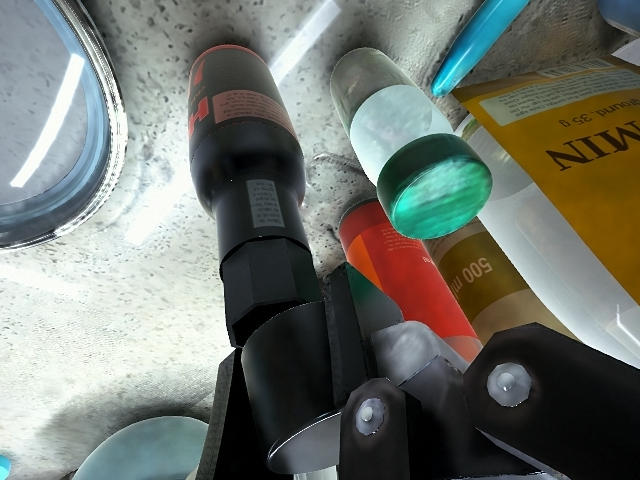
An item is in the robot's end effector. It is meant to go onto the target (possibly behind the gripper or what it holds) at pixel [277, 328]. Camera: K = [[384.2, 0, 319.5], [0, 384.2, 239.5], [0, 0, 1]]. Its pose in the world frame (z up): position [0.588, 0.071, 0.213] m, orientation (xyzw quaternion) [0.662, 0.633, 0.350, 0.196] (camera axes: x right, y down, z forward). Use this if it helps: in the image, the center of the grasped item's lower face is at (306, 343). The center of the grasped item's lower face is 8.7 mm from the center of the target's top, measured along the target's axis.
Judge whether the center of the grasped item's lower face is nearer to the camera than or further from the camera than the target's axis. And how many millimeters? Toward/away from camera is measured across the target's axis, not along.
nearer, 4.1 mm

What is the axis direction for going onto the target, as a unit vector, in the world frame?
[0.00, 0.00, -1.00]

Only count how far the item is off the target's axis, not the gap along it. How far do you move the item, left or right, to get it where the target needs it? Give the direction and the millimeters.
6.8 mm left

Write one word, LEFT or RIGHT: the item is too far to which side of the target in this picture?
RIGHT

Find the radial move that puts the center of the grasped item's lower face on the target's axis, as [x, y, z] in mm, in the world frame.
[4.6, -6.4, 0.0]

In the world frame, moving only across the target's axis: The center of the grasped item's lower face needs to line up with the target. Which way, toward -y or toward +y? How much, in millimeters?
-y, 6.4 mm

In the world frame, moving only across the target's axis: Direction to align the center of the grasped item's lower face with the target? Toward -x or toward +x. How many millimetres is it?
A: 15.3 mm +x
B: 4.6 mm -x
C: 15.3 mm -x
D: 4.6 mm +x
D

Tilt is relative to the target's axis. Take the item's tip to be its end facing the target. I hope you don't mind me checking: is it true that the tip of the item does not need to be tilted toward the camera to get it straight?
No

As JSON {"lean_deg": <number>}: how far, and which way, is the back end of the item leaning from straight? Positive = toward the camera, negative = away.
{"lean_deg": 2}

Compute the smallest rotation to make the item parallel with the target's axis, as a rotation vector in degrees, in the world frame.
[5, 2, 0]

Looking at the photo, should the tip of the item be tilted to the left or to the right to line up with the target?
To the right.

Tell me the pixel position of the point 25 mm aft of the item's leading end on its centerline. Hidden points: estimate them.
(337, 441)

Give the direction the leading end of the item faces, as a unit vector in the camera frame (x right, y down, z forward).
[-0.30, -0.66, 0.69]

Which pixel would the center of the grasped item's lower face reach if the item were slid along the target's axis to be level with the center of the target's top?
(300, 315)

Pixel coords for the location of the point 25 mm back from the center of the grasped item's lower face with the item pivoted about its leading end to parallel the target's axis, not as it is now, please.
(328, 446)

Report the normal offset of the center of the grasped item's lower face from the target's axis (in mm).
7.9 mm

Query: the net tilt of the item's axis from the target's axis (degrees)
5°
